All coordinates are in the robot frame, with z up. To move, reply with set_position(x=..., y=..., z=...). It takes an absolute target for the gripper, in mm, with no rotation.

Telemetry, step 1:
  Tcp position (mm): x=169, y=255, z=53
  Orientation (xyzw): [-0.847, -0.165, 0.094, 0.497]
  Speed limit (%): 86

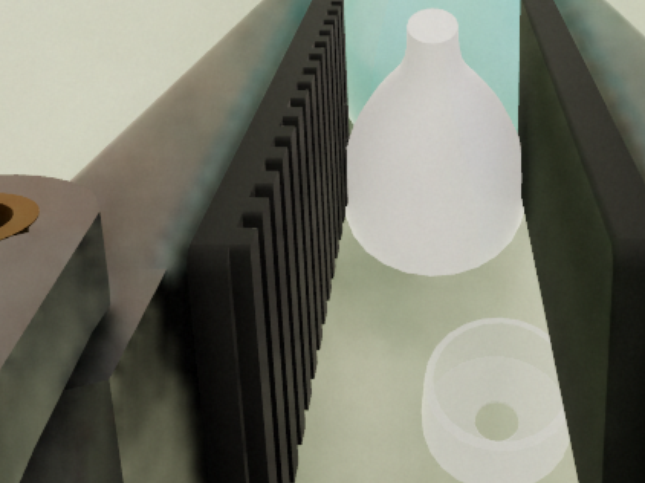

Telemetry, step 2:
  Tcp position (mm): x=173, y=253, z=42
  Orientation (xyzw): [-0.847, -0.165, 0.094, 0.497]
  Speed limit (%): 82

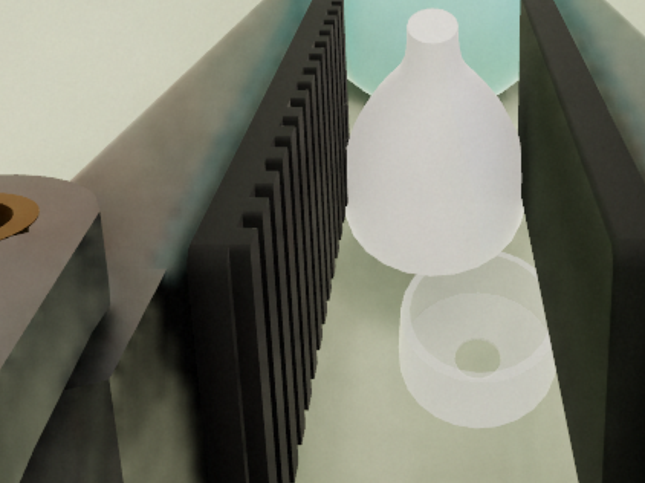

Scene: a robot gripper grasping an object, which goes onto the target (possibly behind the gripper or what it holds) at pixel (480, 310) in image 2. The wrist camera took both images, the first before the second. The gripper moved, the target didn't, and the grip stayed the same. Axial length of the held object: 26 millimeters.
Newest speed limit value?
82%
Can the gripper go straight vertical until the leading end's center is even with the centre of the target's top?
set_position(x=173, y=253, z=24)
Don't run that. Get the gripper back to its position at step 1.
set_position(x=169, y=255, z=53)
